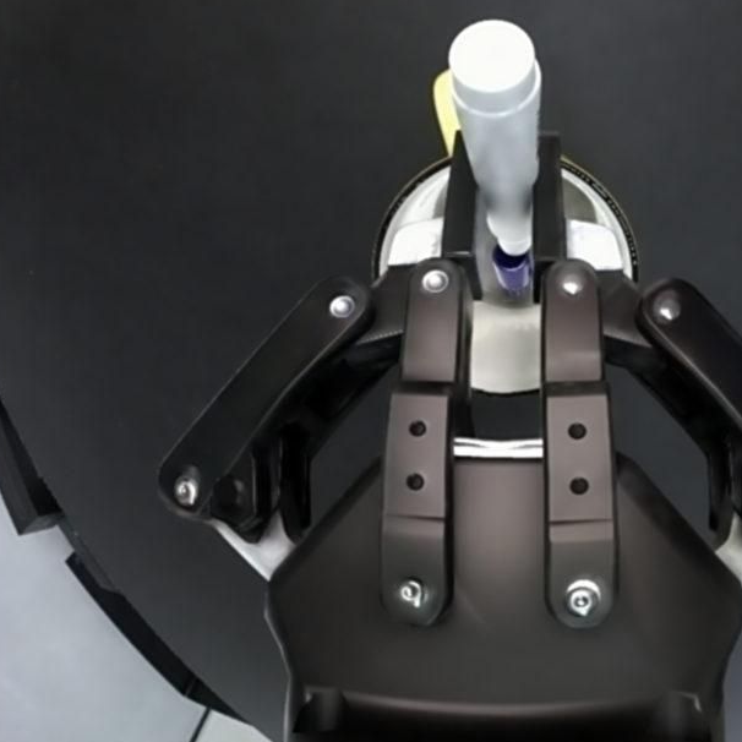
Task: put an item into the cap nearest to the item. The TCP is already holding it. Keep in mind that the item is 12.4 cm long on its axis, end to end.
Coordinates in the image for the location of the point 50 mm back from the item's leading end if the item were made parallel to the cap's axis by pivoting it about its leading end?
[504, 166]
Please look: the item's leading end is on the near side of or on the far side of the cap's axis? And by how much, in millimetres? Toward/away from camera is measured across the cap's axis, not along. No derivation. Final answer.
Near side, 10 mm
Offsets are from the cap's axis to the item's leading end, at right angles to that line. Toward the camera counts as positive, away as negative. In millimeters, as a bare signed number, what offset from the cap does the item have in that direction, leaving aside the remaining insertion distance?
10
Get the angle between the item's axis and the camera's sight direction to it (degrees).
13 deg
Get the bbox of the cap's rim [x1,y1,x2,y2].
[495, 241, 525, 269]
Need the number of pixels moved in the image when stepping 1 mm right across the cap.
2.3
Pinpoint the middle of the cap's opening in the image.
[510, 254]
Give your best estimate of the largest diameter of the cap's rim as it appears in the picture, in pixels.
31 px
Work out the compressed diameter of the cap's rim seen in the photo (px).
28 px
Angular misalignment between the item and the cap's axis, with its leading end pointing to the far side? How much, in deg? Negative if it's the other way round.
+11
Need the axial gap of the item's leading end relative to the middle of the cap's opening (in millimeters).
38 mm
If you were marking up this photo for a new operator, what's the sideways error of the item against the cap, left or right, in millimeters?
Right, 3 mm
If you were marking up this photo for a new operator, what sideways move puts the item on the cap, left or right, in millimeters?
Left, 3 mm
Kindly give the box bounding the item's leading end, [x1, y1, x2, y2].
[498, 223, 531, 255]
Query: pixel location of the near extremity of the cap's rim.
[512, 269]
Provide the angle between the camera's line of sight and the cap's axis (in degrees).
22 deg
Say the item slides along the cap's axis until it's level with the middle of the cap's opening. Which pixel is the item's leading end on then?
[520, 275]
